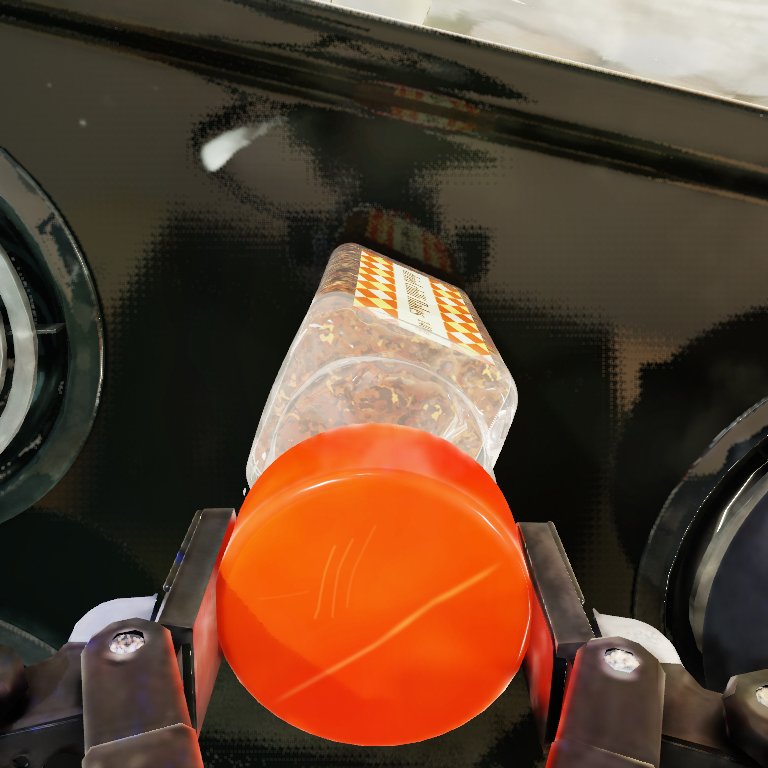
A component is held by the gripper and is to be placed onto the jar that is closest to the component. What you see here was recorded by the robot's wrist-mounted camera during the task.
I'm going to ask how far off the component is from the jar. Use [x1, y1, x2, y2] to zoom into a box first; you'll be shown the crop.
[150, 300, 610, 760]
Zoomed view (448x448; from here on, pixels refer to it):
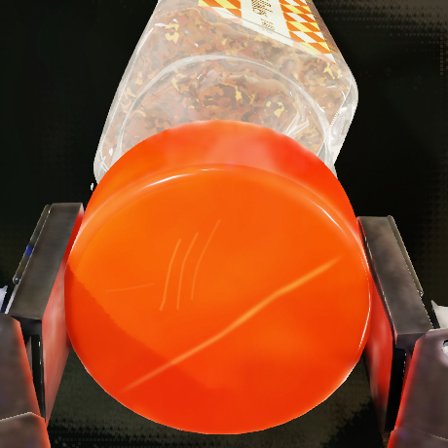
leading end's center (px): (219, 247)
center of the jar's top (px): (222, 199)
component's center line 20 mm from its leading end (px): (216, 306)
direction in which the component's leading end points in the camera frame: [0.01, -0.31, 0.95]
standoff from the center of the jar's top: 11.1 mm
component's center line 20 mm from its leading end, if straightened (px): (217, 307)
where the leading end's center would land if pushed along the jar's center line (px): (220, 220)
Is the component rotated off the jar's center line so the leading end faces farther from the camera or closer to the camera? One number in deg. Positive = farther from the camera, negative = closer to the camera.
0.7
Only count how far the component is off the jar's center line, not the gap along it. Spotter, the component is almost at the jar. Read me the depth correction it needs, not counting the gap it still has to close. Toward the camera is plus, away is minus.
+5.1 mm
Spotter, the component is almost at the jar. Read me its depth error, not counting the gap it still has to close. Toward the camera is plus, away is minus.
-5.1 mm
